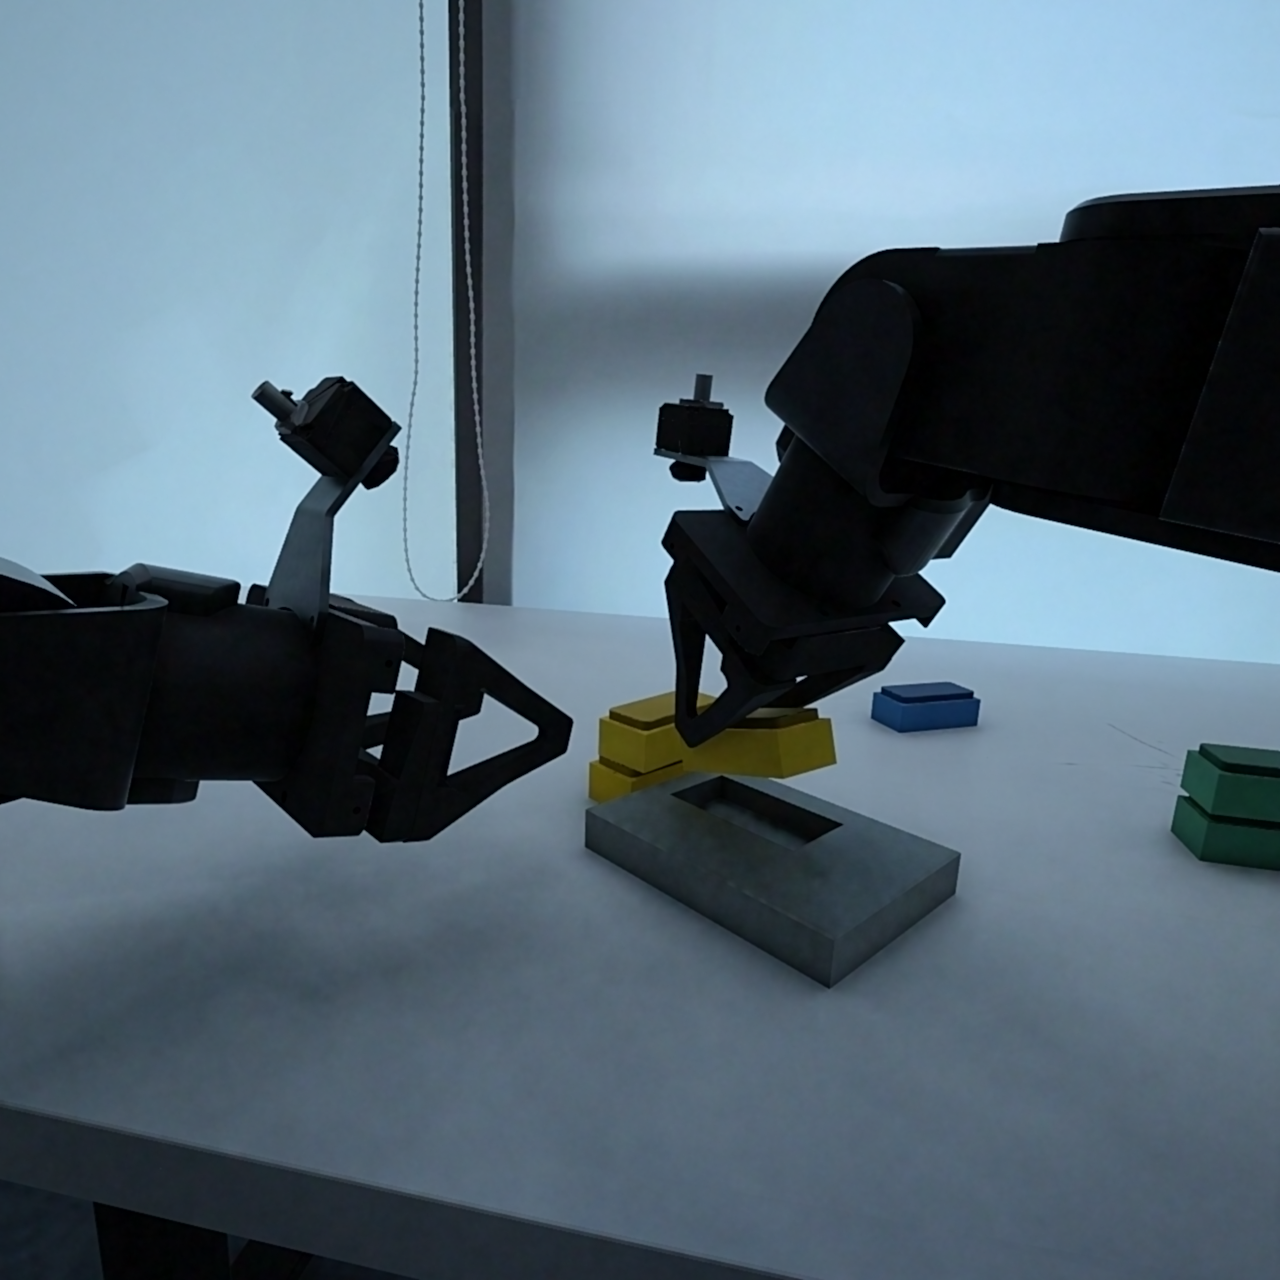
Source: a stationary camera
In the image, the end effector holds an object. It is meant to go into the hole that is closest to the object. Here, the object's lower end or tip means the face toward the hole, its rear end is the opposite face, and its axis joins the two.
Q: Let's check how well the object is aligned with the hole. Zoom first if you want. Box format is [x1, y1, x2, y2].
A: [580, 610, 910, 940]
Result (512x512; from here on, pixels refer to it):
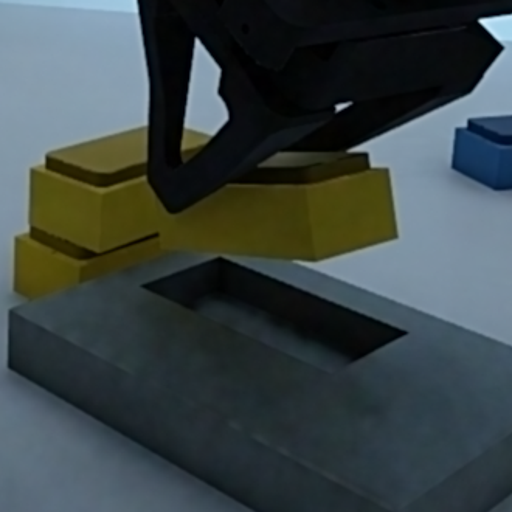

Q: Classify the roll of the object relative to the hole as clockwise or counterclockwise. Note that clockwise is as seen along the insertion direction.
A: Clockwise

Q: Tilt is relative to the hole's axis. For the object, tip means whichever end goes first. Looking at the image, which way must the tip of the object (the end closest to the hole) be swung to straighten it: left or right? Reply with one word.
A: left

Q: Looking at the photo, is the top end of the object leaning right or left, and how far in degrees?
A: Left, 12°

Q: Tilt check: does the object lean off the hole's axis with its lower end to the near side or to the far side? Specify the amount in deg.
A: 12 degrees to the near side

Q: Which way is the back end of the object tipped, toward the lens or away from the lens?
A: Away from the lens

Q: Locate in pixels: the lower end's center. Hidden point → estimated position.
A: [274, 244]

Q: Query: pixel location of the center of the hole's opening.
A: [269, 308]

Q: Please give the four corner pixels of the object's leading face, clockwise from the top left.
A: [160, 249], [240, 229], [399, 238], [315, 262]

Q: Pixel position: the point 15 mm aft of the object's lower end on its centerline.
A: [266, 191]

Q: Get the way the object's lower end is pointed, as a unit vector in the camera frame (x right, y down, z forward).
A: [0.13, 0.99, -0.01]

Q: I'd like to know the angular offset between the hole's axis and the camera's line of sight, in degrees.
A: 66

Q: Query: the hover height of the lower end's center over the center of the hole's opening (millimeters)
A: 19.5

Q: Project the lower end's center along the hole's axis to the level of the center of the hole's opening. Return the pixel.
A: [269, 308]
